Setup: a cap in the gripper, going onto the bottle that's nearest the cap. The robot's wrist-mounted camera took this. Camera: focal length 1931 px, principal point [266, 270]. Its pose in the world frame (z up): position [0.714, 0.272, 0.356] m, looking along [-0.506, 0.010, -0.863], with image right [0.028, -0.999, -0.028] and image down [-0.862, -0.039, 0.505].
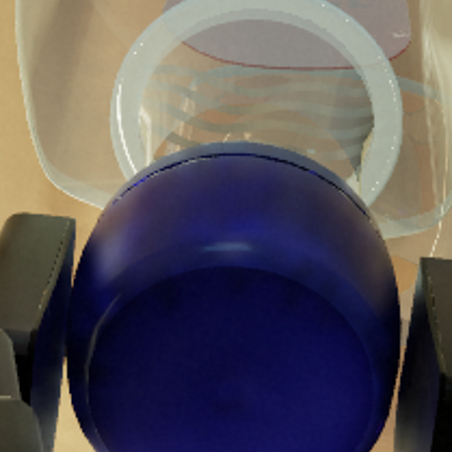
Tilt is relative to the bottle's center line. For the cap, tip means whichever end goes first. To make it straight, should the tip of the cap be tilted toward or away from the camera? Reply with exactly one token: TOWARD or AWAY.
TOWARD
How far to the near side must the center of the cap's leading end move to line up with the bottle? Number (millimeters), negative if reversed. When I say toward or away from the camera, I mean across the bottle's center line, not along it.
1
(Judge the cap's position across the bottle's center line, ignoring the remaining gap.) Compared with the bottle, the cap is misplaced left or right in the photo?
Left
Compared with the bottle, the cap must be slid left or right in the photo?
Right
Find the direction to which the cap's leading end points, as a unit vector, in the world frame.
[-0.05, 0.01, -1.00]
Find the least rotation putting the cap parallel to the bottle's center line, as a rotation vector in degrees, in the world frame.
[-1, -3, 0]
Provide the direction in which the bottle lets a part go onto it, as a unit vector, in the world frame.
[0.00, 0.00, -1.00]
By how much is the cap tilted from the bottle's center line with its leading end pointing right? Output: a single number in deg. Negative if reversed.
0
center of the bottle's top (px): [251, 201]
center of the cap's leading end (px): [237, 276]
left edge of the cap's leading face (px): [84, 265]
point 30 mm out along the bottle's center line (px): [239, 357]
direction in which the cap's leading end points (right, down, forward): [0.02, -0.46, 0.89]
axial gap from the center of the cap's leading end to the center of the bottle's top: 15 mm
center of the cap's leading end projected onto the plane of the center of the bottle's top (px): [243, 205]
